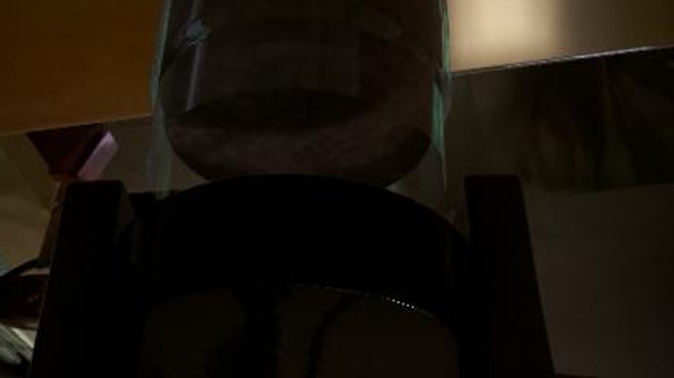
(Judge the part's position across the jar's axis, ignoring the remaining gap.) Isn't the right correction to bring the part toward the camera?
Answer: Yes
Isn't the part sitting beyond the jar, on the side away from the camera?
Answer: Yes
